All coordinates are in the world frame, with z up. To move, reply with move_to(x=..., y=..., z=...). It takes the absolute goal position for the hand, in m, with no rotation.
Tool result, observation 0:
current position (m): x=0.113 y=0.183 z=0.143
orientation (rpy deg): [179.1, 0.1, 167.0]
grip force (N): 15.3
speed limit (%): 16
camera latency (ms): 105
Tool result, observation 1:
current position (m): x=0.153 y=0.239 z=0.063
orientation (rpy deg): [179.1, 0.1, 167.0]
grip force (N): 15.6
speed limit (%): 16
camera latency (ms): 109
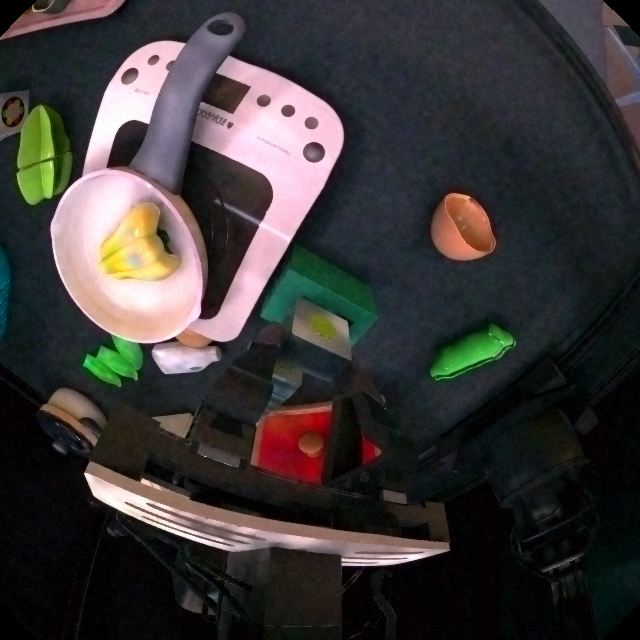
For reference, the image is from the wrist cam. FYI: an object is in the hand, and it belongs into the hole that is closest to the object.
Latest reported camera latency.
109 ms
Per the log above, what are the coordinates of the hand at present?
x=0.153 y=0.239 z=0.063
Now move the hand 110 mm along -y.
move_to(x=0.153, y=0.129, z=0.063)
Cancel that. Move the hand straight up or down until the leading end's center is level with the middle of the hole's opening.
move_to(x=0.153, y=0.239, z=0.060)
